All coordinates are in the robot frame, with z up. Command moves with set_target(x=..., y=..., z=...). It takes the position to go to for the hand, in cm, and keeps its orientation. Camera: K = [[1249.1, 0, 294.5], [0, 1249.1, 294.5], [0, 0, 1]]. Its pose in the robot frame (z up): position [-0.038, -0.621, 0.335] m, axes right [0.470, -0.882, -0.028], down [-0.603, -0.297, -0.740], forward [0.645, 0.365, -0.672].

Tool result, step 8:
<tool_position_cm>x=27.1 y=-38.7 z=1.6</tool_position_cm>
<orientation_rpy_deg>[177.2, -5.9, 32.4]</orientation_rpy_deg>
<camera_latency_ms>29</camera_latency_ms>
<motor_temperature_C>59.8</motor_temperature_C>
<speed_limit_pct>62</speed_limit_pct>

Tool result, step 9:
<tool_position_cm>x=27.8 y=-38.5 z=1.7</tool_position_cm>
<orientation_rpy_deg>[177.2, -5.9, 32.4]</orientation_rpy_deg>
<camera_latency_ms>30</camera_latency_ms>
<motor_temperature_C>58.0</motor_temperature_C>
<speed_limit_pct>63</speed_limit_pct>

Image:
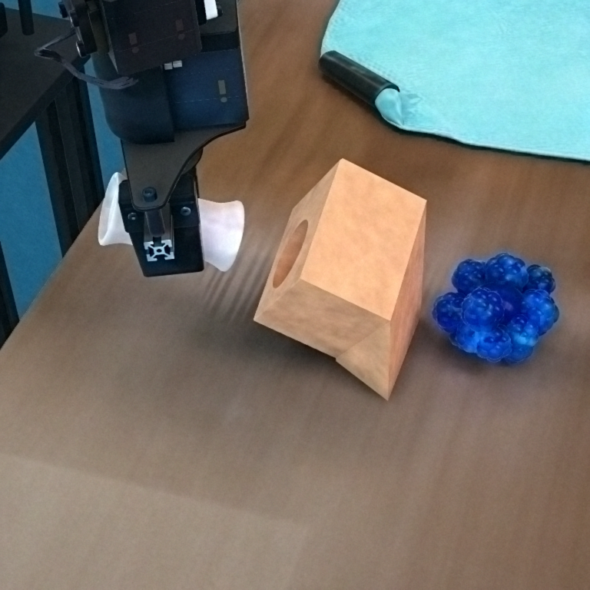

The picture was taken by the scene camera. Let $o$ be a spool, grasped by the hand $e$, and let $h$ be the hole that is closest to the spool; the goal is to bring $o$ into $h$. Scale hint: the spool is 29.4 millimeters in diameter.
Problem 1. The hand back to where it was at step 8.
set_target(x=27.1, y=-38.7, z=1.6)
